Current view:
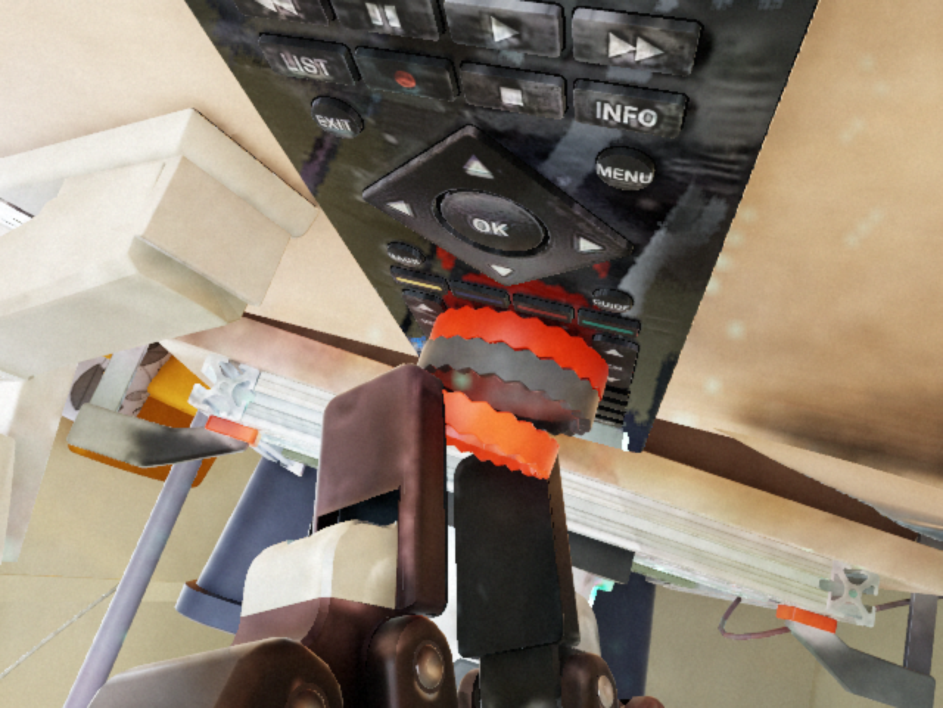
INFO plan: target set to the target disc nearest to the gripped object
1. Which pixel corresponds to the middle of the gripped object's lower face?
[473, 411]

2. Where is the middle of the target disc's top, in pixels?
[500, 405]

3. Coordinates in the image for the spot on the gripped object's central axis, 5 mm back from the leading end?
[463, 437]

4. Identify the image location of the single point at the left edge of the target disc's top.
[412, 377]

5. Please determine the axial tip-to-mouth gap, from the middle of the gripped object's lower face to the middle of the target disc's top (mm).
2

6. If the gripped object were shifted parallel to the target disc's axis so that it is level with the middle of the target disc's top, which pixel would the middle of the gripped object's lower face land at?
[477, 399]

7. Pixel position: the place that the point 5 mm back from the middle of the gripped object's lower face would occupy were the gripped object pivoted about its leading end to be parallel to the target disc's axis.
[465, 437]

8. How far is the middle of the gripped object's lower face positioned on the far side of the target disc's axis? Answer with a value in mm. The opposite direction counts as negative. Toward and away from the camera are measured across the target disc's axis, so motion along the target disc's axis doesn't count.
1

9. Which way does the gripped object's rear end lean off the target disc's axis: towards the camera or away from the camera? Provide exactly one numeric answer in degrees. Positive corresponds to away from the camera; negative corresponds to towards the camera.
4

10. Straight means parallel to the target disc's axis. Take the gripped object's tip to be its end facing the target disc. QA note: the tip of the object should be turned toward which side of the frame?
Left

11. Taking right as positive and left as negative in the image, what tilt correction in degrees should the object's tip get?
-4°
